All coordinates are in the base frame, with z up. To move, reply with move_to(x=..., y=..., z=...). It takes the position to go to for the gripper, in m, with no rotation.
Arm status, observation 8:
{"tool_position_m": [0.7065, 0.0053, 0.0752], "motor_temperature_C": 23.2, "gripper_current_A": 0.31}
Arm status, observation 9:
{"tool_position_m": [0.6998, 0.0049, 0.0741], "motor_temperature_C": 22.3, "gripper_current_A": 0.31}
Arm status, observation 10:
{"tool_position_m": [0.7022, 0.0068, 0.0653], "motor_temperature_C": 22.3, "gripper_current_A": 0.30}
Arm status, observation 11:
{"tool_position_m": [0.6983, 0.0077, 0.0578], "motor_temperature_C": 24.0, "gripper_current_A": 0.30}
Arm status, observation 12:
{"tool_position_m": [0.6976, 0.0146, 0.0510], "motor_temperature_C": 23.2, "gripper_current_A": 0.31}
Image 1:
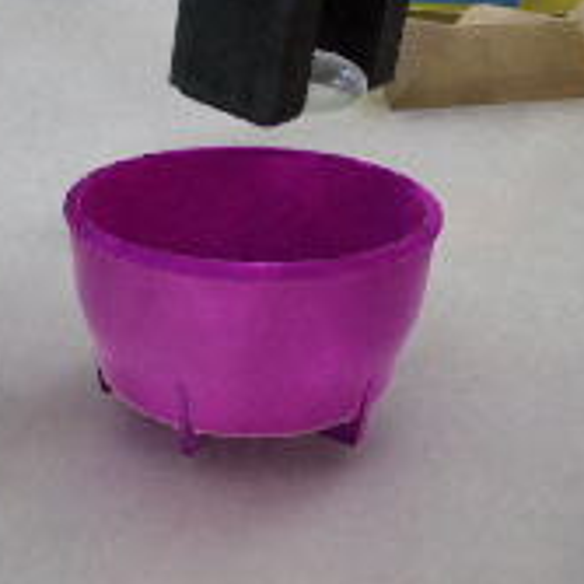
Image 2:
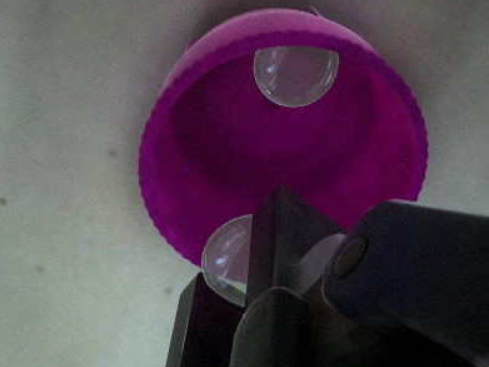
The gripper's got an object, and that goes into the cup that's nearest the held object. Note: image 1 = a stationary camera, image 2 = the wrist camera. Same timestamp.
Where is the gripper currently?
[0.6976, 0.0146, 0.0510]
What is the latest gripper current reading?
0.31 A
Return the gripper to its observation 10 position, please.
move_to(x=0.7022, y=0.0068, z=0.0653)
